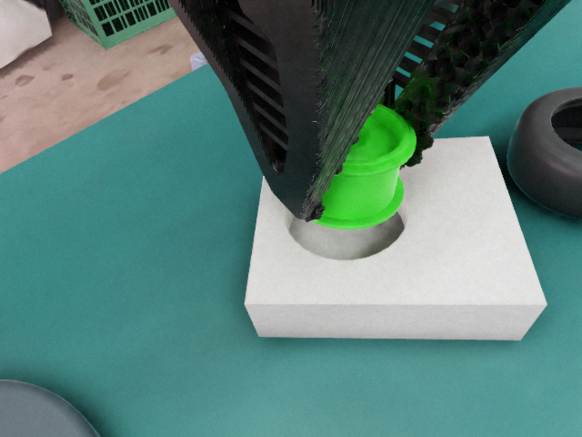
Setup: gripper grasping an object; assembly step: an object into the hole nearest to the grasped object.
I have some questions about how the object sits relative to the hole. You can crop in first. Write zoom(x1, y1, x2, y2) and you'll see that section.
zoom(190, 90, 420, 320)
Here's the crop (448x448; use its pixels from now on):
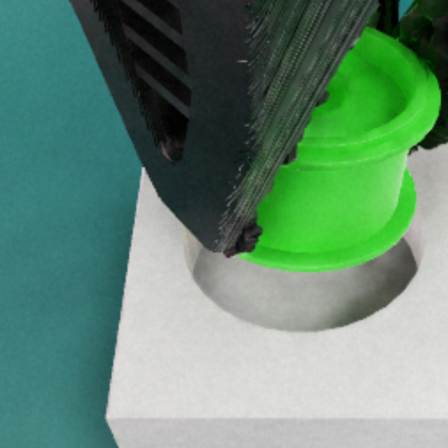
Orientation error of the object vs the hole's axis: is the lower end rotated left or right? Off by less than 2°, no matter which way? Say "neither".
Left
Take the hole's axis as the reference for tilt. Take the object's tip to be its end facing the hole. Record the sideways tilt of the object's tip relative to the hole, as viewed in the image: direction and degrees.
Left, 6°
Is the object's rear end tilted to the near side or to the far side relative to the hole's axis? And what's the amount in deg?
Far side, 6°
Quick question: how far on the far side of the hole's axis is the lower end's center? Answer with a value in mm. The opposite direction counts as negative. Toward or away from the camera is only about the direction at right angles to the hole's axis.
0
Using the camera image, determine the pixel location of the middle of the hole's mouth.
[301, 230]
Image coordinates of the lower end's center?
[298, 197]
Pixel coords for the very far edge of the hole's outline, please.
[298, 146]
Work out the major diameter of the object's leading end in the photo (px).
226 px
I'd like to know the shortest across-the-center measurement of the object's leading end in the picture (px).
149 px
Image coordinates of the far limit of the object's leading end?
[294, 128]
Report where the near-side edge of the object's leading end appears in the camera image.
[303, 279]
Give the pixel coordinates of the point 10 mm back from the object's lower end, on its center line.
[303, 144]
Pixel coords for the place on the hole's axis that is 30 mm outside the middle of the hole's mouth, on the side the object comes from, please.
[295, 83]
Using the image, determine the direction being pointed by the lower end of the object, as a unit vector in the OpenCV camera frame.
[0.01, 0.70, 0.71]
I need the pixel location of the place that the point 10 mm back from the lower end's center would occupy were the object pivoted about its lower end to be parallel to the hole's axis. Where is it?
[296, 149]
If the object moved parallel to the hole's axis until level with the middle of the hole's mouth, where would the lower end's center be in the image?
[299, 230]
